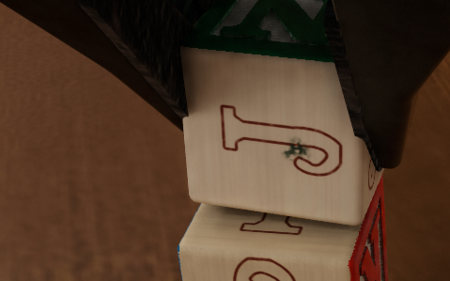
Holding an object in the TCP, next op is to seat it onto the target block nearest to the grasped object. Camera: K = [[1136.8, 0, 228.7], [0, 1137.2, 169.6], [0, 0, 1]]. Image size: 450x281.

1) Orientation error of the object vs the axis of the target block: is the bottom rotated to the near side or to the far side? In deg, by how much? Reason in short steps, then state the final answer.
Bottom at (297, 170)
30 mm back along its center line: (293, 13)
If it were straight, that would be at (282, 13)
The difference has a component of 1.1 px to the near side
At about 2.5 px/mm, that's 1.1 / 2.5 = 0.4 mm
Its rear end leans asin(0.4 / 30) = 1° that way, so its bottom points to the far side
=> Far side, 1°
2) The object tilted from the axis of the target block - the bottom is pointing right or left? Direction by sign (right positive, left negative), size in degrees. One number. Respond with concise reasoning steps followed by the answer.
Bottom at (297, 170)
30 mm back along its center line: (293, 13)
If it were straight, that would be at (282, 13)
The difference has a component of 11.3 px right
At about 6.18 px/mm, that's 11.3 / 6.18 = 1.8 mm
Its rear end leans asin(1.8 / 30) = 3° that way, so its bottom points left
=> -3
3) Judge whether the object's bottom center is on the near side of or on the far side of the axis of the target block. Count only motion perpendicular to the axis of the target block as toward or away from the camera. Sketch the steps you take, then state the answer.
Bottom at (297, 170), target block at (282, 202)
Gap along the axis ≈ 2.7 mm
Pushed straight on, it lands at (298, 183)
Its miss has a component of 17.4 px to the far side
Scale that way ≈ 3.08 px/mm
Offset = 17.4 / 3.08 = 5.6 mm
=> Far side
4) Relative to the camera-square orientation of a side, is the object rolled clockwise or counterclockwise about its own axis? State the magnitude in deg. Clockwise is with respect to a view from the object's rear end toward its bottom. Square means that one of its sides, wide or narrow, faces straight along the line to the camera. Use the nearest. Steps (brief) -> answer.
Across its bottom, its midline runs from (216, 159) to (381, 182)
Square to the camera, that would run from (211, 172) to (383, 168)
So it's rolled about 17° clockwise
=> Clockwise, 17°
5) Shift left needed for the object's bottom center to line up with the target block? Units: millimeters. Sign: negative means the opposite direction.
3.1
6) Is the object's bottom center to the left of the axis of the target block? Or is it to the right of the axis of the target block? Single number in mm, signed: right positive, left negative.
3.1
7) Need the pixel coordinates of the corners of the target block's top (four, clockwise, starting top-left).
(223, 153), (383, 161), (352, 259), (173, 246)
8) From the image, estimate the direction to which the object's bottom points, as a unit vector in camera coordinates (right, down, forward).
[0.05, 0.85, 0.53]
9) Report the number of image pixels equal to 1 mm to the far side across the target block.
3.2
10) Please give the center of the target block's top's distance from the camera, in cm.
19.7 cm
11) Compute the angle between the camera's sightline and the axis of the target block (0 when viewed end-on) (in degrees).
57°
